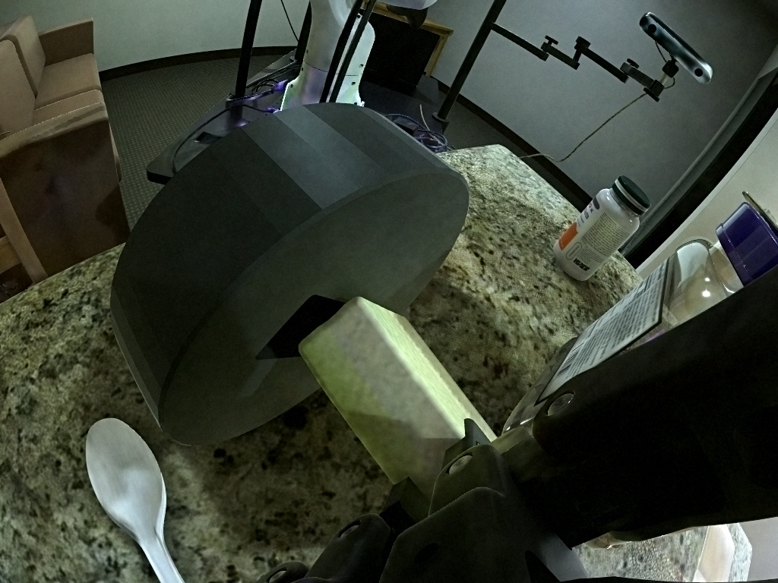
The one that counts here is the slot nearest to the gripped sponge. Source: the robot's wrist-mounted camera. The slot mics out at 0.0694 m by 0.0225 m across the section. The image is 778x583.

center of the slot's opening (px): [336, 331]
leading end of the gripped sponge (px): [361, 326]
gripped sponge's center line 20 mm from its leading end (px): [396, 374]
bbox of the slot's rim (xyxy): [251, 293, 387, 360]
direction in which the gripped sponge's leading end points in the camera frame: [-0.59, -0.77, 0.25]
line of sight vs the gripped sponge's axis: 77 degrees
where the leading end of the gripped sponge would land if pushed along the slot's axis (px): [357, 321]
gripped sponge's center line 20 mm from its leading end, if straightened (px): [402, 369]

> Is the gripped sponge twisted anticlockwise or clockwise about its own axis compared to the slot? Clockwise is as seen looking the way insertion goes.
clockwise

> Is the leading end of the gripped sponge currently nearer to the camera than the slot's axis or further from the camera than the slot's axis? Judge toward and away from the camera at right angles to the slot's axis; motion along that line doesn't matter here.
further

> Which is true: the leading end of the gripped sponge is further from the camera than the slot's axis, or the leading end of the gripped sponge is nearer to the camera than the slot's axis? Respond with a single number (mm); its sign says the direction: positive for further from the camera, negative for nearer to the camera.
7.5

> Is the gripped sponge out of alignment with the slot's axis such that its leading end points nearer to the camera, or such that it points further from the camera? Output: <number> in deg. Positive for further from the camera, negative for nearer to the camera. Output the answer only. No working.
-1

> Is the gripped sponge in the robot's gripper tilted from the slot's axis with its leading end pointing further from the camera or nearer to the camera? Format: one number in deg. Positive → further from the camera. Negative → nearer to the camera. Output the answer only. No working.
-1
